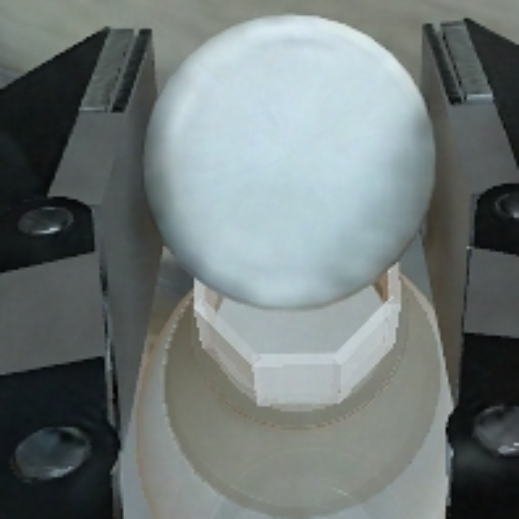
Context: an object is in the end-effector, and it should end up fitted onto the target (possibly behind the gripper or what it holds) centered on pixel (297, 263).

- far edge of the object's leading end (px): [286, 43]
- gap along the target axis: 10 mm
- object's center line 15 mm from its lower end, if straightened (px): [288, 108]
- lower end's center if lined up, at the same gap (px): [296, 228]
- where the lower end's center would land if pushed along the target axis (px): [292, 210]
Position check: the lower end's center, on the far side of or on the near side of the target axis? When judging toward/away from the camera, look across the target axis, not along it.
far side
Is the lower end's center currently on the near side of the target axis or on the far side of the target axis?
far side
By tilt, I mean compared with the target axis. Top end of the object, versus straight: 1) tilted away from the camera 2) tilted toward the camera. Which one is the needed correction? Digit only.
1
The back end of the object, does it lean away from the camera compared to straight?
No
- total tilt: 21.7°
